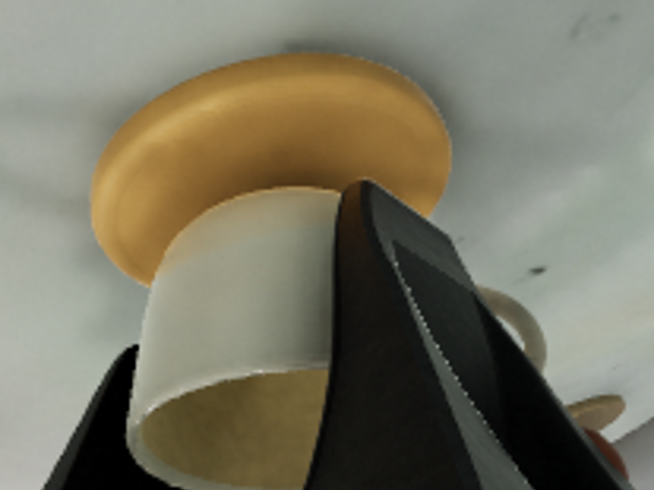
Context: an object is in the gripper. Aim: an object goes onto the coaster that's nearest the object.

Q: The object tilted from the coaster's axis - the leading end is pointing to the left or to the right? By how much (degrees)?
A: right, 8°
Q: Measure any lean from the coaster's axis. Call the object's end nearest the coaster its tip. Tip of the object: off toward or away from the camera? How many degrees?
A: Away, 9°
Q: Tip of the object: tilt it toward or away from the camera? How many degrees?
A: Toward, 9°
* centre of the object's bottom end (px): (287, 261)
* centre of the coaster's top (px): (278, 209)
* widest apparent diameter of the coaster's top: 368 px
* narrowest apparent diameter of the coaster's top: 212 px
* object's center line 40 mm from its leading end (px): (297, 449)
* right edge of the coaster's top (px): (454, 162)
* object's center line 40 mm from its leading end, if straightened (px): (335, 454)
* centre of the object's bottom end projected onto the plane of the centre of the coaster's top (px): (277, 219)
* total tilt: 12°
